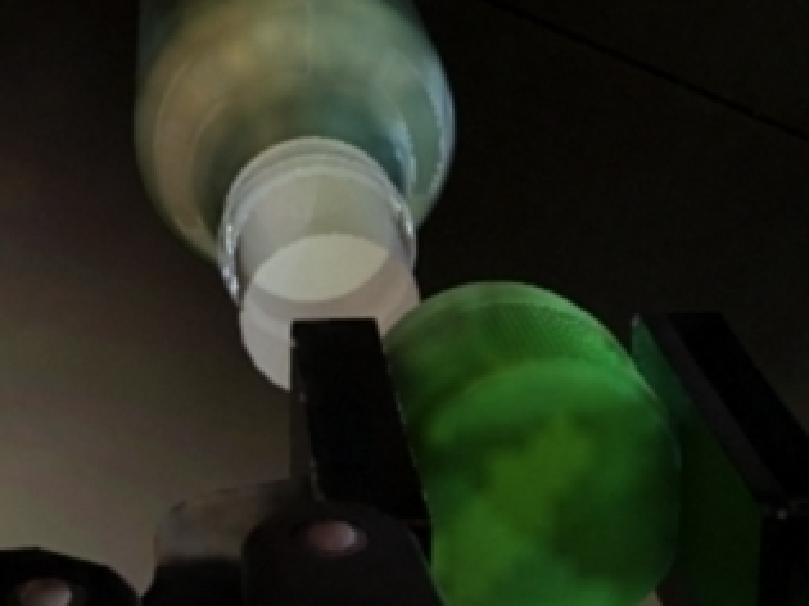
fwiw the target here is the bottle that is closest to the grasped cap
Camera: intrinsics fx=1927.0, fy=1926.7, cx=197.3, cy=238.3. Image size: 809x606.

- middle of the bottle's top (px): [330, 318]
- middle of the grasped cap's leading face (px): [490, 412]
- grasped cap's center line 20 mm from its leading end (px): [533, 494]
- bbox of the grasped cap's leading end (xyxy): [354, 280, 626, 540]
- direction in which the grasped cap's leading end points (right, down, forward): [-0.02, -0.24, 0.97]
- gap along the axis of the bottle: 45.6 mm
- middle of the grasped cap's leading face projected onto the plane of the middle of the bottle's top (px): [428, 233]
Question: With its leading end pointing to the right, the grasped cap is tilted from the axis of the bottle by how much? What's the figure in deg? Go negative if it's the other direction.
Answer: -3
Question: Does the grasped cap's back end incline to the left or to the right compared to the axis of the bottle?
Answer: right
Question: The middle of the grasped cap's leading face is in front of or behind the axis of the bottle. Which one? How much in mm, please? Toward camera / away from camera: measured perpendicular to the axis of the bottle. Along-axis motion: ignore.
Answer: in front, 7.1 mm
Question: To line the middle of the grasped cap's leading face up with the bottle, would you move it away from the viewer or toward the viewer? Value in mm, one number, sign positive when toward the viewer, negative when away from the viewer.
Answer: -7.1
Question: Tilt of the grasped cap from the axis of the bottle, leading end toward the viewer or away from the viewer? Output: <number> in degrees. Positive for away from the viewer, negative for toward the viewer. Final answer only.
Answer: 7
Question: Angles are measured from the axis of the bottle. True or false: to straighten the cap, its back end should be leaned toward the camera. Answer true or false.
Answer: false
